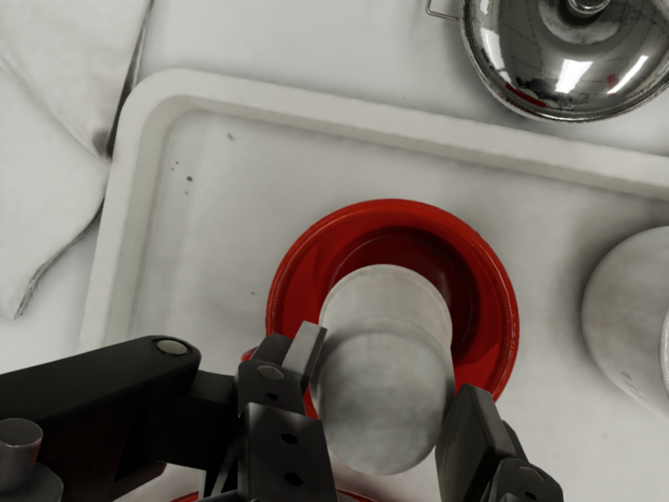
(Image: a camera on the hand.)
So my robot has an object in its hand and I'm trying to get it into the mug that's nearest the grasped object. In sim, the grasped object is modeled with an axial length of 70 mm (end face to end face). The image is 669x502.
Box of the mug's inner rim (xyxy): [276, 211, 506, 439]
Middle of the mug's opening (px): (388, 325)
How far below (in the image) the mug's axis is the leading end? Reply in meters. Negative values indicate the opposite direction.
-0.0005
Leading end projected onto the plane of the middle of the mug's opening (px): (386, 324)
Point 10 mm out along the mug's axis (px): (386, 329)
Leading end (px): (384, 328)
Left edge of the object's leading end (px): (318, 328)
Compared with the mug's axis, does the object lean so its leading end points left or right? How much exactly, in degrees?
3 deg left
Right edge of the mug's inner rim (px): (507, 328)
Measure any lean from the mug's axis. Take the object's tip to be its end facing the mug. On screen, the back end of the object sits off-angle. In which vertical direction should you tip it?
Up
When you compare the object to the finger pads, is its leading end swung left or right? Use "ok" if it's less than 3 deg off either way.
ok
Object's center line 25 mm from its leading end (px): (382, 355)
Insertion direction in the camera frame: [0.16, -0.02, 0.99]
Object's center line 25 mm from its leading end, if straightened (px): (378, 340)
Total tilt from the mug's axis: 11 deg
